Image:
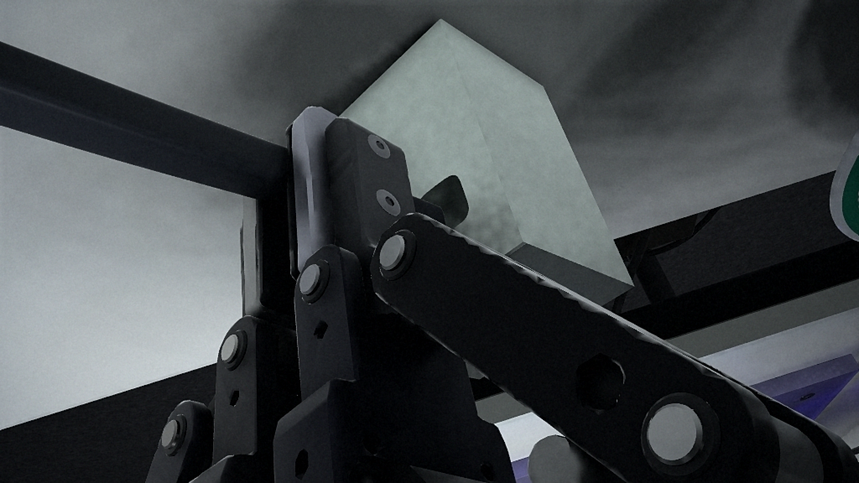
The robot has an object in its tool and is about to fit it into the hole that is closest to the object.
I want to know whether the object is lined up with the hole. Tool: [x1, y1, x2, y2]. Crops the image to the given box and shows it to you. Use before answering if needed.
[340, 120, 530, 310]
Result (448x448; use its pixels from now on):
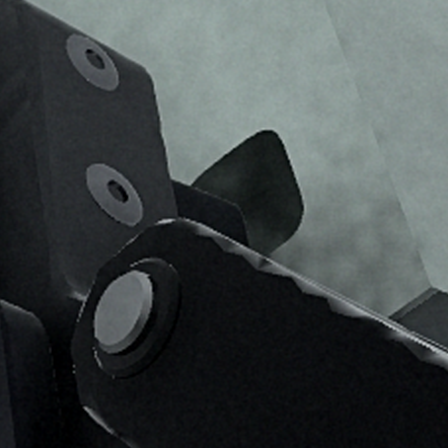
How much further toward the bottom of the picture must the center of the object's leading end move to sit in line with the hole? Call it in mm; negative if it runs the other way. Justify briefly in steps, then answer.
Leading end at [218, 255], hole at [241, 207]
Gap along the axis ≈ 1.2 mm
Pushed straight in, it lands at [227, 258]
Its miss has a component of 52.6 px toward the bottom of the picture
Scale that way ≈ 10.35 px/mm
Offset = 52.6 / 10.35 = 5.1 mm
Final answer: -5.1
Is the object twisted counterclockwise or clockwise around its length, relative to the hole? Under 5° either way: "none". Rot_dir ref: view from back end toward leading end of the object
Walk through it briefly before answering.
Across its leading end, its midline runs from [212, 215] to [224, 295]
Matched to the hole, that would run from [207, 219] to [230, 291]
So it's rolled about 10° clockwise
Final answer: Clockwise
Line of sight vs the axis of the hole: 46°
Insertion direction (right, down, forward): [0.68, 0.24, 0.69]
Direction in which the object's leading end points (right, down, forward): [0.69, 0.21, 0.69]
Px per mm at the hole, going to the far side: 7.2
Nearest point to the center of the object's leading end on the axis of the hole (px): [233, 204]
